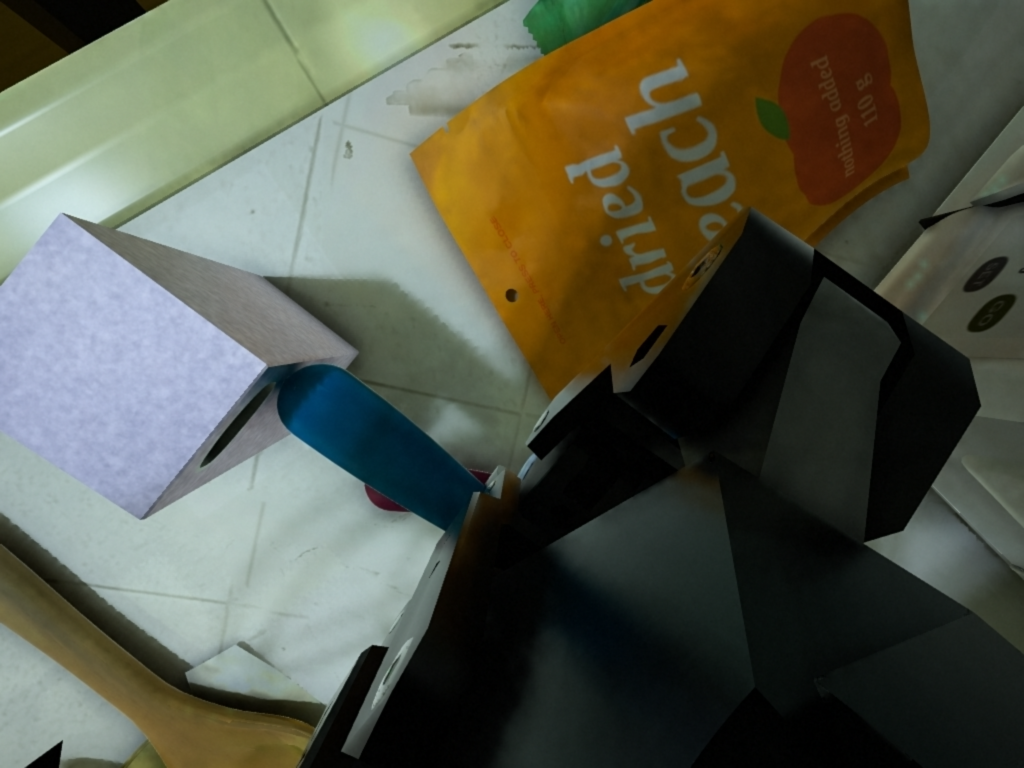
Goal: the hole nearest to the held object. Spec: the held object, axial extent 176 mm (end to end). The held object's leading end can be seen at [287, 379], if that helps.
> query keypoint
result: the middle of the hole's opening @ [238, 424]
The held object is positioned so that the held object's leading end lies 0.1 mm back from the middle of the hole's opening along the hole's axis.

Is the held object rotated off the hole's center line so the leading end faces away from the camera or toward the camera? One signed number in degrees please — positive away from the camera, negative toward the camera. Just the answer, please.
-1

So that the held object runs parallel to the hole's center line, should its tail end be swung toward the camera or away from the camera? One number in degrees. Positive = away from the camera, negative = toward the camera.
-1

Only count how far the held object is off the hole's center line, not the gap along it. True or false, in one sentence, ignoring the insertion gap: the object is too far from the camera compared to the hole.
True, it is too far from the camera.

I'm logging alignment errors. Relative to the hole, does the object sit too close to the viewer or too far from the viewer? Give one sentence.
It sits too far from the viewer.
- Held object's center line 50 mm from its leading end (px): [433, 486]
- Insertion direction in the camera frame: [-0.77, -0.62, -0.16]
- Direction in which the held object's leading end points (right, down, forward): [-0.76, -0.63, -0.18]
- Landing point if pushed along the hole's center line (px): [286, 378]
